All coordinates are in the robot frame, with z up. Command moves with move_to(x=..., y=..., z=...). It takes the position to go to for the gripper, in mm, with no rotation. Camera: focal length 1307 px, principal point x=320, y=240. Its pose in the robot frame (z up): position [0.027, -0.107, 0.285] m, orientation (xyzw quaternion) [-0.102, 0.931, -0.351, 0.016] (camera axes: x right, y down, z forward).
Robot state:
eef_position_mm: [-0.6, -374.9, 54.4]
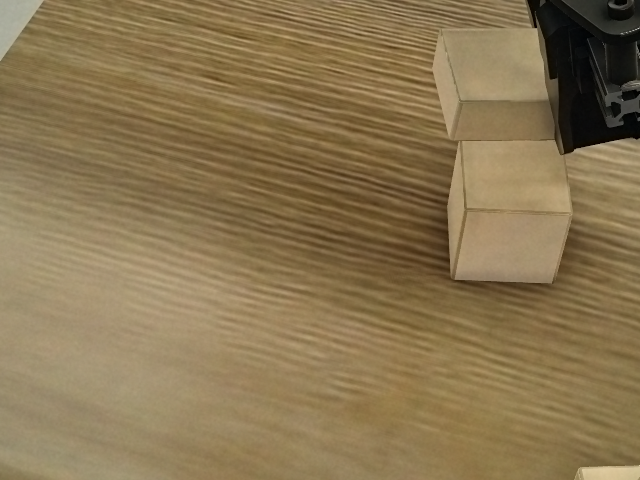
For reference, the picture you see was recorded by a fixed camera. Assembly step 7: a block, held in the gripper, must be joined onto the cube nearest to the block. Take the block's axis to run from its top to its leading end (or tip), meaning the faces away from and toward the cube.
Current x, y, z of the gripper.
[-0.6, -374.9, 54.4]
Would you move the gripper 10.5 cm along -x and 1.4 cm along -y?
move_to(x=-105.6, y=-388.9, z=54.4)
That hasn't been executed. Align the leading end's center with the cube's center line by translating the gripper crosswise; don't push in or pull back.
move_to(x=4.8, y=-373.0, z=54.4)
